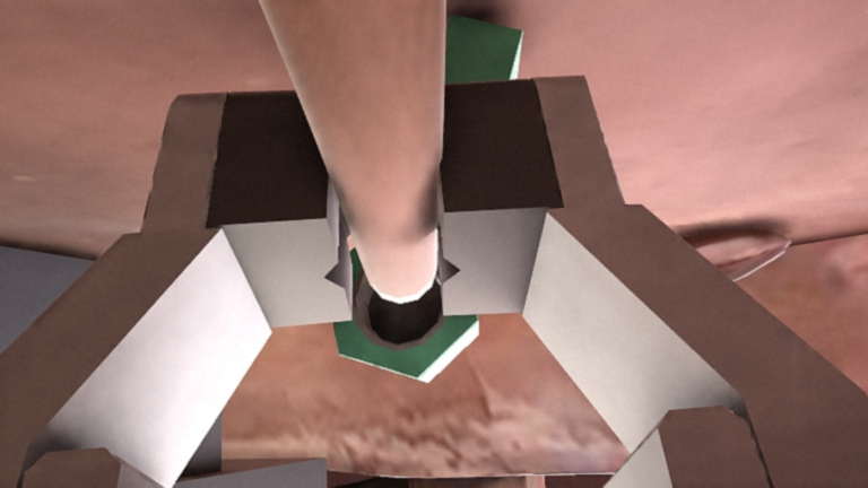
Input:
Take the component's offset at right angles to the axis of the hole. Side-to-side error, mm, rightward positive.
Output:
2 mm

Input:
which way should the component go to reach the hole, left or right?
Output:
left

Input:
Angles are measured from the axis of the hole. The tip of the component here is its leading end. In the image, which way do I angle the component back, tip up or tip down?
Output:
Tip down

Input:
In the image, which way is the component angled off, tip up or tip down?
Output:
Tip up

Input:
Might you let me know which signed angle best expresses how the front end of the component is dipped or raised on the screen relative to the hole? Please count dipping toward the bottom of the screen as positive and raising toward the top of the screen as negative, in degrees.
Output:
-5°

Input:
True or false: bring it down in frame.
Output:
True

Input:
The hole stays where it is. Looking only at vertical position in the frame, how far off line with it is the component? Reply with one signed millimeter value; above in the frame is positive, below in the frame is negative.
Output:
+2 mm

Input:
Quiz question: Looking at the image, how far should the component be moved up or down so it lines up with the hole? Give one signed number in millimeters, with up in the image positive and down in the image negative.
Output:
-2 mm

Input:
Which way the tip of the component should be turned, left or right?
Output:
It should be turned to the right.

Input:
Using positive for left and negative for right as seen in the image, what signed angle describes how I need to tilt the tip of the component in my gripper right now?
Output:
-5°

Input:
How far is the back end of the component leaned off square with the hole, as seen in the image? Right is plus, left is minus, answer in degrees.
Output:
5°
